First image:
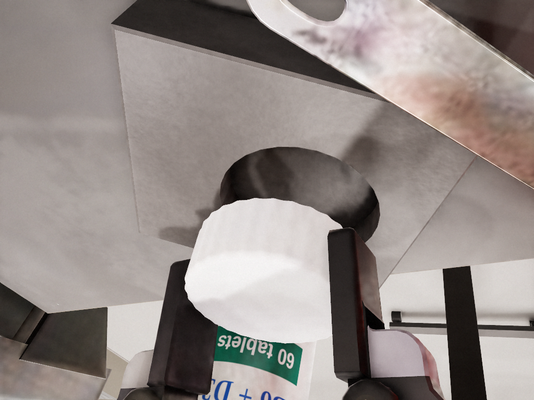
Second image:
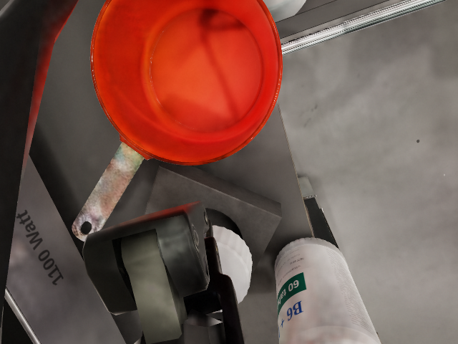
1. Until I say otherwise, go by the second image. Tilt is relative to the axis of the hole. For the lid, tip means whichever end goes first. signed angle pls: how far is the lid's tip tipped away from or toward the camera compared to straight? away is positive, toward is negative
+3°
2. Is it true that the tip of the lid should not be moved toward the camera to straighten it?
No
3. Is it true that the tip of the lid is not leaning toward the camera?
Yes
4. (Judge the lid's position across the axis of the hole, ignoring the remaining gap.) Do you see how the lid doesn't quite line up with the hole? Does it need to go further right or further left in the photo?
It needs to go further left.
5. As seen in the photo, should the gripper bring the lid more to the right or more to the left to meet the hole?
It should bring it more to the left.
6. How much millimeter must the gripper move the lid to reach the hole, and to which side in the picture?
9 mm to the left
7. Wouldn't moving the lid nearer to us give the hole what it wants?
Yes
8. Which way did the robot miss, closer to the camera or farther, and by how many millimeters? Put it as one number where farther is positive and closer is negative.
+3 mm
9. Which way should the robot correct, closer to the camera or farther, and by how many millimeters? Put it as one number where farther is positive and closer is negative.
-3 mm
